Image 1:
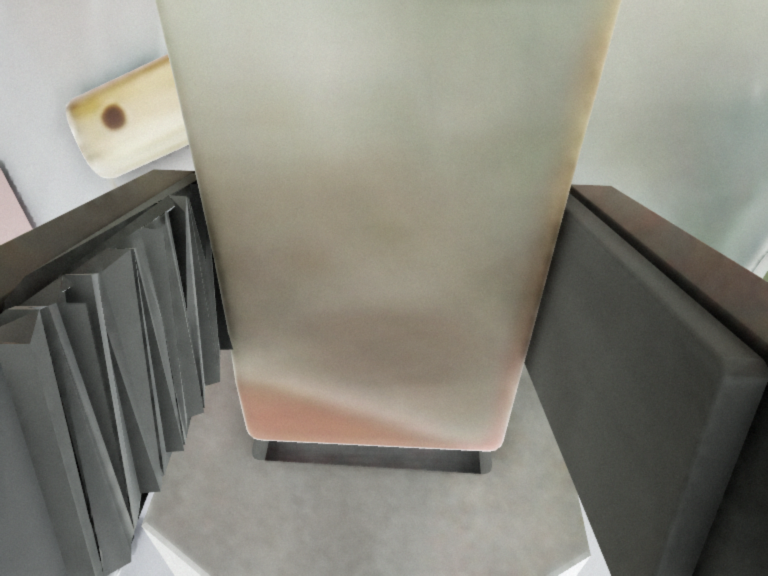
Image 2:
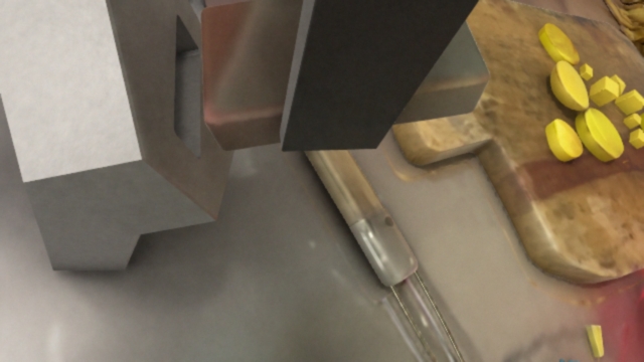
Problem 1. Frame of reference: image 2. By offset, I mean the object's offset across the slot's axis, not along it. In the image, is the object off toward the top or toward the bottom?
Top
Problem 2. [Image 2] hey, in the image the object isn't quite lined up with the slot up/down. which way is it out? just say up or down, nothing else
up
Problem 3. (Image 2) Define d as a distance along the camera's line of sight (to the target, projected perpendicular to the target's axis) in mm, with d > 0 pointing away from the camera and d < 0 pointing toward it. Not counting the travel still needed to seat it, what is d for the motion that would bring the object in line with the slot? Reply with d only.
1.4
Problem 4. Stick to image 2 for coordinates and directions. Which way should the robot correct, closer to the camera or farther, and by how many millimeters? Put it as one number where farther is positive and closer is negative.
+1.4 mm
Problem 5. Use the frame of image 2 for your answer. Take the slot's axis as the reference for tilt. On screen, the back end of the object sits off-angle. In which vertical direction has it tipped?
Down
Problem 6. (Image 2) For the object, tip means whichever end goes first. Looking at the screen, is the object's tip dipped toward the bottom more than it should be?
No
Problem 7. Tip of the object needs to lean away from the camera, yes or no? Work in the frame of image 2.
Yes
